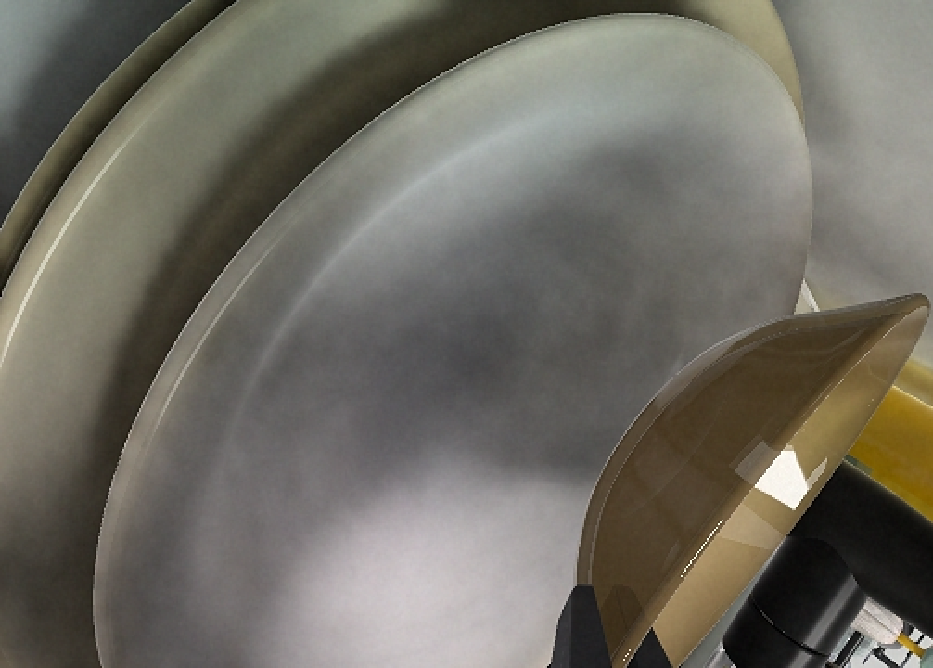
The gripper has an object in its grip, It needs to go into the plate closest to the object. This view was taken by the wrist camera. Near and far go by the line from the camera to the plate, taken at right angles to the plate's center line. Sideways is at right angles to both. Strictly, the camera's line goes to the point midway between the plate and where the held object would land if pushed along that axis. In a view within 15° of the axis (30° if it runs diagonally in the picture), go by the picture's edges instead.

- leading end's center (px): [662, 436]
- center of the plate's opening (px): [575, 448]
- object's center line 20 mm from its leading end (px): [727, 487]
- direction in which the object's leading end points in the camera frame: [-0.72, -0.54, 0.43]
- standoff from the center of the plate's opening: 9.2 mm
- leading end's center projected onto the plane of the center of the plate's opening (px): [635, 416]
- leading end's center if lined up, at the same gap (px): [602, 471]

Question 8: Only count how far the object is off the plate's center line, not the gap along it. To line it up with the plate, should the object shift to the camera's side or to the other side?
the camera's side

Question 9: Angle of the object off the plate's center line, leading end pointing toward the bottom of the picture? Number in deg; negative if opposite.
-2

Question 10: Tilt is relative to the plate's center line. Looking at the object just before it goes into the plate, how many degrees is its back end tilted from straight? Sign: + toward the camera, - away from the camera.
-8°
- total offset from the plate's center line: 20.8 mm
